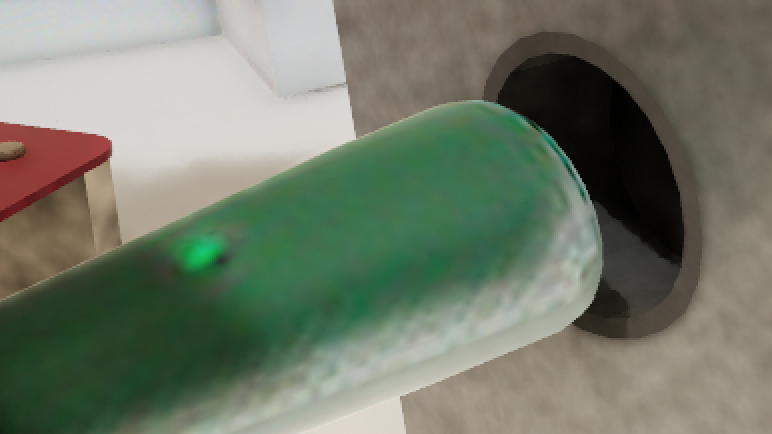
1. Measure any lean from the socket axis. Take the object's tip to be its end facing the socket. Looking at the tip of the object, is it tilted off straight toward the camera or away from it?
Toward
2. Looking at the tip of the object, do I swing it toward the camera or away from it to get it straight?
Away
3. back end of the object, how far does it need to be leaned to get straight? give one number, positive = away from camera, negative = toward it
-3°
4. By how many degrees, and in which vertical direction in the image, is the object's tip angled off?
5° up
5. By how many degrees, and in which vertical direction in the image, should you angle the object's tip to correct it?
5° down
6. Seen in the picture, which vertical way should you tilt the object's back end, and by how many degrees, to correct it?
Up, 5°
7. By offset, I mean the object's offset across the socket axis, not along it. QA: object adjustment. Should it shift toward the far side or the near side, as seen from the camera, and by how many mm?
Near side, 3.6 mm
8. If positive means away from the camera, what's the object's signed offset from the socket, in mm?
+3.6 mm
